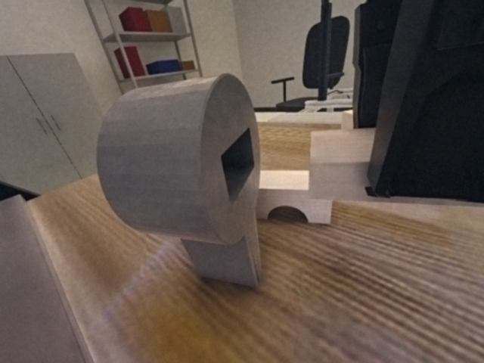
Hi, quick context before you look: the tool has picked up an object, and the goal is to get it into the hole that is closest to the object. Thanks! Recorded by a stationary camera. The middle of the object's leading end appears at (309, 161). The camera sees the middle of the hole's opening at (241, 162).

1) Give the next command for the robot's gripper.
Twist the object 3° clockwise, as seen from its rear end. Shift the object 5.0 mm nearer to the camera. Then slide it straight in.
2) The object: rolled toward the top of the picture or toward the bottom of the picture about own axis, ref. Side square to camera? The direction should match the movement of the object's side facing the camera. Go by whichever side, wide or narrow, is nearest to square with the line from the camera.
down
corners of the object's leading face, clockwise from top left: (310, 130), (310, 161), (308, 199), (309, 161)
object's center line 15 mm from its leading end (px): (353, 161)
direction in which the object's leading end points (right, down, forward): [-0.94, -0.02, 0.33]
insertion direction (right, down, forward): [-0.94, -0.02, 0.33]
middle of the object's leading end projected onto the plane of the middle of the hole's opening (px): (245, 162)
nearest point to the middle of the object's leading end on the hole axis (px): (309, 161)
